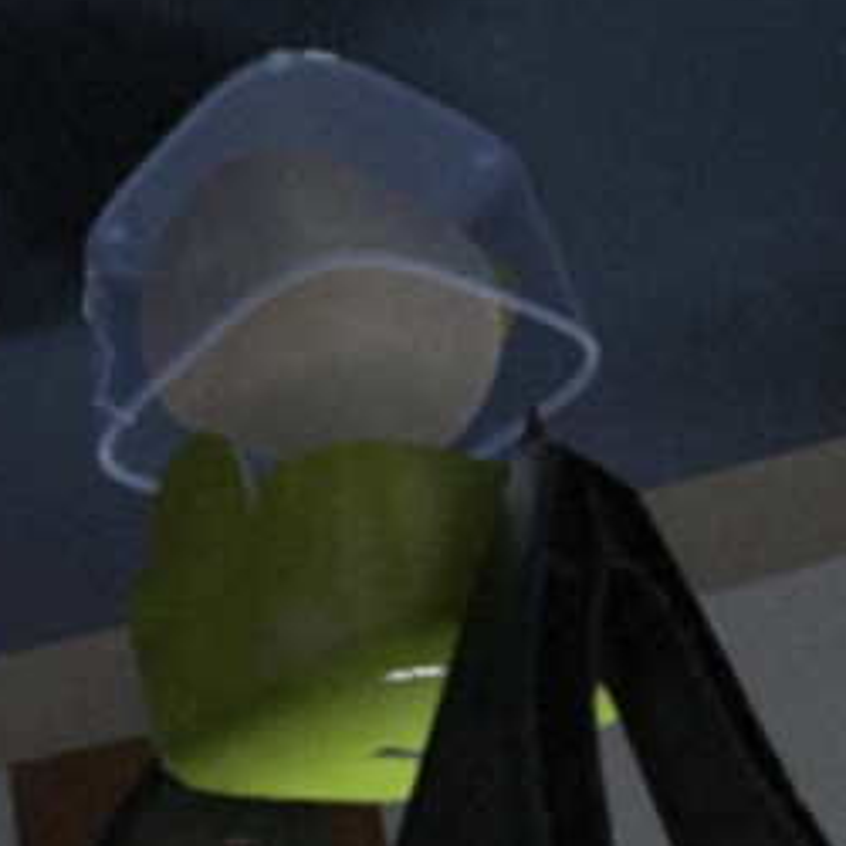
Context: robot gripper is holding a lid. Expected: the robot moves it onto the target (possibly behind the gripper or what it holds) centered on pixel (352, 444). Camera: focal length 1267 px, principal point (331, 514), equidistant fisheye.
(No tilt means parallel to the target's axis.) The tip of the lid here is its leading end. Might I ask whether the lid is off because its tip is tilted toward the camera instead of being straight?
No
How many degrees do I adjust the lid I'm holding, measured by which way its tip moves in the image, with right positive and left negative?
-2°
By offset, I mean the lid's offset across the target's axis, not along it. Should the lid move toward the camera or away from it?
toward
